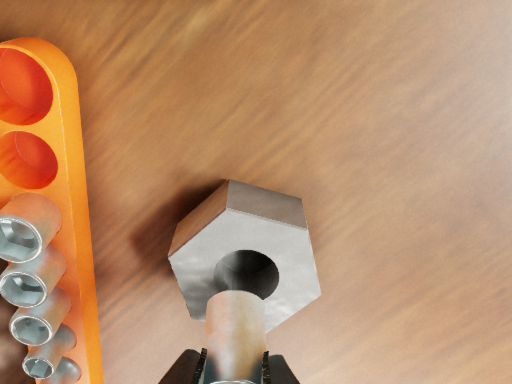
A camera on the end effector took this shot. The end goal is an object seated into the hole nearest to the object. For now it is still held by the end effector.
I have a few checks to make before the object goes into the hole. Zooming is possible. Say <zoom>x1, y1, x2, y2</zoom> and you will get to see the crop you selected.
<zoom>130, 174, 340, 384</zoom>
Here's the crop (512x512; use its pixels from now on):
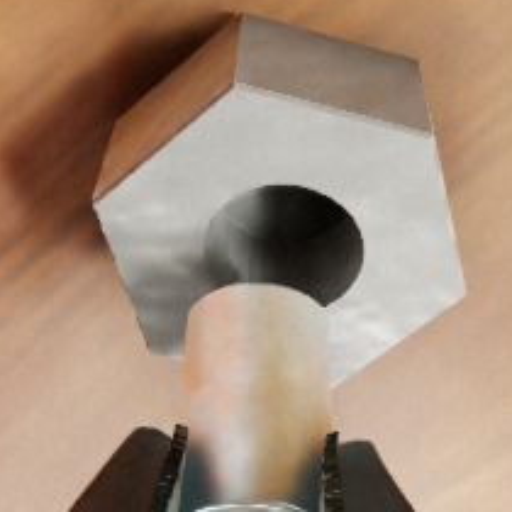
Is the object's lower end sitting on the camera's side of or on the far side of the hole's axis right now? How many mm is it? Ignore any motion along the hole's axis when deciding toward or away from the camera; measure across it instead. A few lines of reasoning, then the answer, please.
Leading end at (258, 319), hole at (283, 252)
Gap along the axis ≈ 4.8 mm
Pushed straight in, it lands at (260, 287)
Its miss has a component of 36.2 px away from the camera
Scale that way ≈ 7.98 px/mm
Offset = 36.2 / 7.98 = 4.5 mm
Answer: 4.5 mm to the far side
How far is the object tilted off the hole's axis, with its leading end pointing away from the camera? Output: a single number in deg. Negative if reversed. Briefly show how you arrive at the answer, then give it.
If it were straight, the object would be seen about 41° from end-on
It's seen about 59° from end-on
Its rear end leans 59 - 41 = 18° away from the camera, so its leading end points towards the camera
Answer: -18
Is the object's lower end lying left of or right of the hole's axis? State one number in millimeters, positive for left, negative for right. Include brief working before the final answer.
Leading end at (258, 319), hole at (283, 252)
Gap along the axis ≈ 4.8 mm
Pushed straight in, it lands at (260, 287)
Its miss has a component of 20.9 px left
Scale that way ≈ 9.93 px/mm
Offset = 20.9 / 9.93 = 2.1 mm
Answer: 2.1
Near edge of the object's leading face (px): (260, 279)
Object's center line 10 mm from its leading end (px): (254, 415)
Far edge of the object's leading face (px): (257, 355)
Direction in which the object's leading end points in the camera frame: [0.01, -0.70, 0.71]
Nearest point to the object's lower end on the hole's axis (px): (282, 283)
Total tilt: 18°
